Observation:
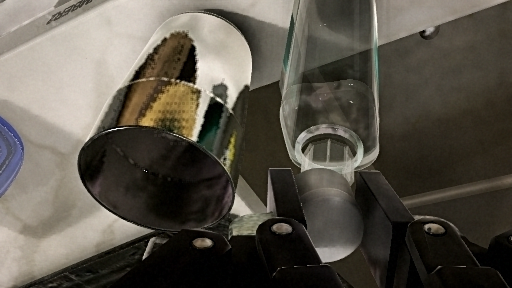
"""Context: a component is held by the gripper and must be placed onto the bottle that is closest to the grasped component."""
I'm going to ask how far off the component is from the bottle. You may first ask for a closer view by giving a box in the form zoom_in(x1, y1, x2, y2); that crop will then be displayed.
zoom_in(230, 100, 400, 270)
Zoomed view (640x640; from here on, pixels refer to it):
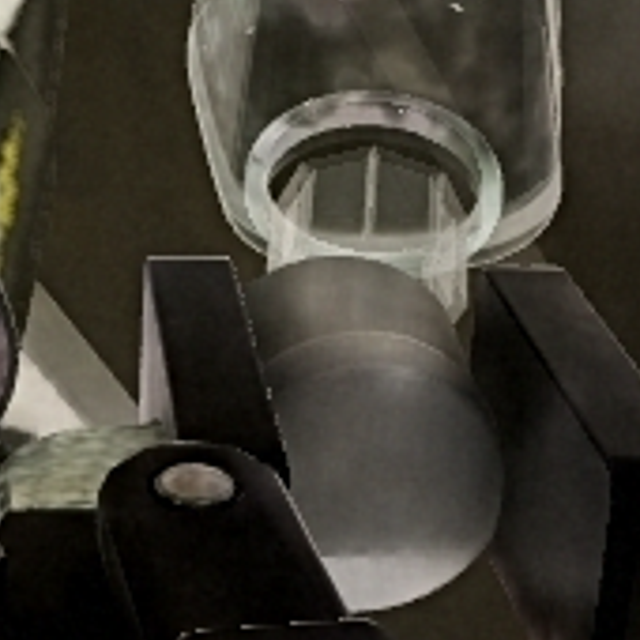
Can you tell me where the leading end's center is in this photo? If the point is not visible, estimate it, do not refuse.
(327, 371)
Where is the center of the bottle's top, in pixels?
(364, 300)
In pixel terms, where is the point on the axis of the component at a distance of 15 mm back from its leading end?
(356, 469)
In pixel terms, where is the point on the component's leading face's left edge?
(194, 373)
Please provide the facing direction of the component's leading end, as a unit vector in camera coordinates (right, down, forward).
[-0.06, -0.43, 0.90]
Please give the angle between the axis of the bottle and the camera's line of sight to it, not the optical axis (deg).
49 degrees
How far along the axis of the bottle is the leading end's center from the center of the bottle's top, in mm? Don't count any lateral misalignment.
10.0 mm
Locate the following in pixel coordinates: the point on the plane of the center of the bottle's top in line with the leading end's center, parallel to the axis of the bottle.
(334, 285)
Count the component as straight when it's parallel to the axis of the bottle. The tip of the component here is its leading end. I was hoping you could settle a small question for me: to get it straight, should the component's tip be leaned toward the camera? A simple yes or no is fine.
Yes
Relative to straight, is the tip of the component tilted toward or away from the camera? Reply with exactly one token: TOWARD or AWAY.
AWAY
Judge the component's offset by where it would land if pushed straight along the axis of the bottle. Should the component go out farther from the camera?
Yes
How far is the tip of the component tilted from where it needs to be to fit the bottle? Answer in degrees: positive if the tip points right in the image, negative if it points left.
-12°
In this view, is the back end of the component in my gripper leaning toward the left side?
No
